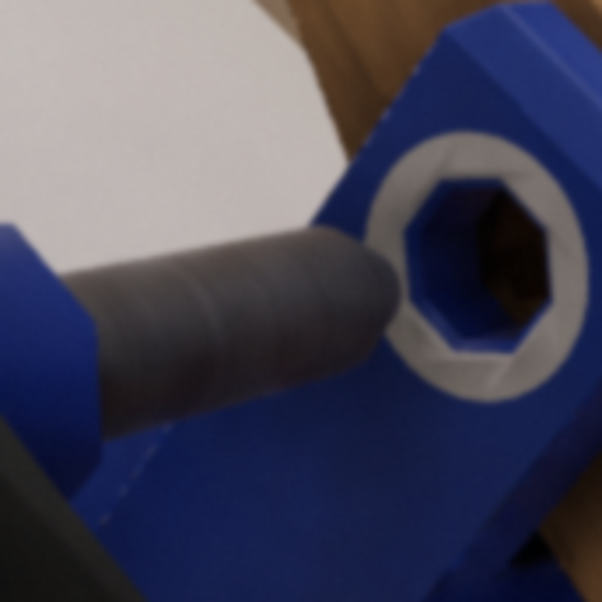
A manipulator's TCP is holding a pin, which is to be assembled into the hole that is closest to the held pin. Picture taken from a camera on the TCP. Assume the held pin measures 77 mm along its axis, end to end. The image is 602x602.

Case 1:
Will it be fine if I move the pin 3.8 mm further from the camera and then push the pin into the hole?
Not yet. That move goes the wrong way. Swing the pin's tail end 8° further from the camera, pivoting on its leading end. Shift the pin 3.8 mm nearer to the camera. Then guide it straight in.

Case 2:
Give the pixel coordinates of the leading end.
(367, 289)

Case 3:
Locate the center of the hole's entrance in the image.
(473, 266)

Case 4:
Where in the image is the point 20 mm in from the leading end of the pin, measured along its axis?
(160, 339)

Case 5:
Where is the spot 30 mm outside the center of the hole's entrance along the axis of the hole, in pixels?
(101, 354)

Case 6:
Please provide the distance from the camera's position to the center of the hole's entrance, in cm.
13.7 cm

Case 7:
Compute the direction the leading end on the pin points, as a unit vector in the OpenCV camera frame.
[0.54, -0.03, 0.84]

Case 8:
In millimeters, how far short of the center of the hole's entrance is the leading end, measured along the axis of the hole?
5.0 mm

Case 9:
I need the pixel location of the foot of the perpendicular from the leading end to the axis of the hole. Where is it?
(421, 278)

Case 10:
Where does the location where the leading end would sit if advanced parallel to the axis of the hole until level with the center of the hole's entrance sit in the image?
(421, 277)
